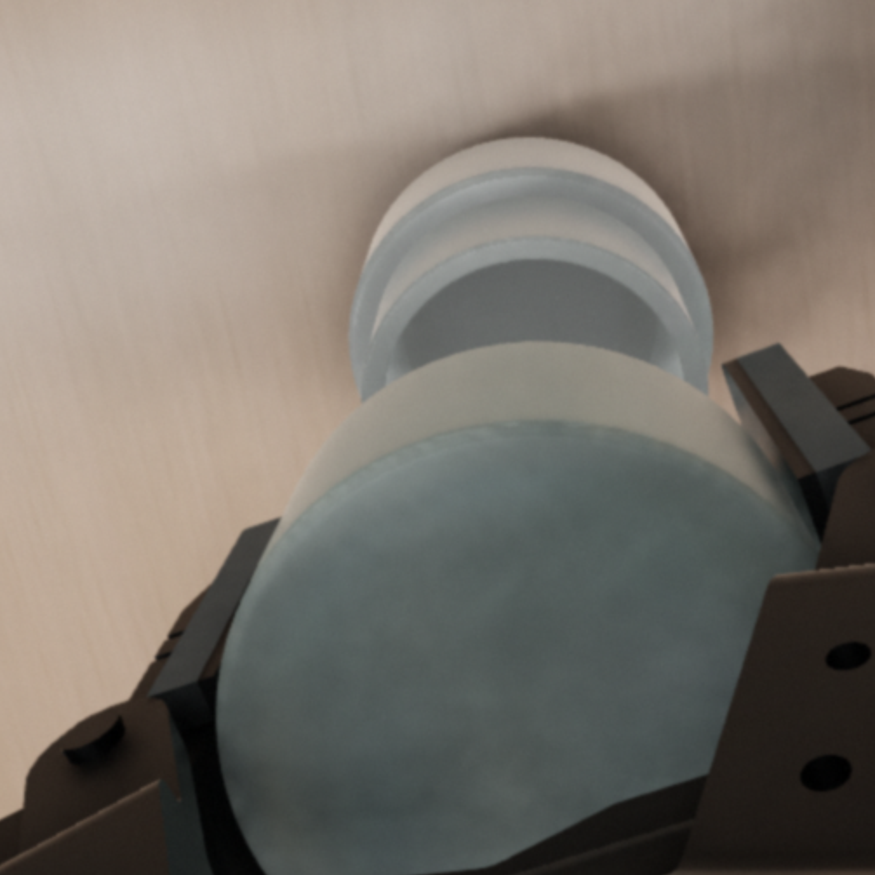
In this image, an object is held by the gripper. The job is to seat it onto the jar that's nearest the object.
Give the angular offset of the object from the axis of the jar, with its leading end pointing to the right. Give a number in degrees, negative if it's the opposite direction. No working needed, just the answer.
1

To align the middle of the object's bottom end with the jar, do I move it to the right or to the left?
Right

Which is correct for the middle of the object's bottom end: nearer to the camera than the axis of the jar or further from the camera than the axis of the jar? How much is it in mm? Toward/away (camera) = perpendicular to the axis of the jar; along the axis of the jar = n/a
Further, 5 mm

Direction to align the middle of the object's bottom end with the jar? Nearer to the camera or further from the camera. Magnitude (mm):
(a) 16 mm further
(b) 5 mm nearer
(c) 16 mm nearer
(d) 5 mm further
b

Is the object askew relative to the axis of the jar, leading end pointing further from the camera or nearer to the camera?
Further

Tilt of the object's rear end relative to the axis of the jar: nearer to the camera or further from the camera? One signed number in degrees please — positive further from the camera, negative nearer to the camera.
-7
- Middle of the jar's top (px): x=534, y=402
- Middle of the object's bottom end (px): x=539, y=599
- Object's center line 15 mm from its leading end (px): x=540, y=683
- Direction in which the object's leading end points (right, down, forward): [0.03, -0.18, 0.98]
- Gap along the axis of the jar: 35 mm
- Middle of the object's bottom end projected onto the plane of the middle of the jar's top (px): x=530, y=437
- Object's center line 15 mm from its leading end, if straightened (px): x=545, y=701
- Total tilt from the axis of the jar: 7 deg
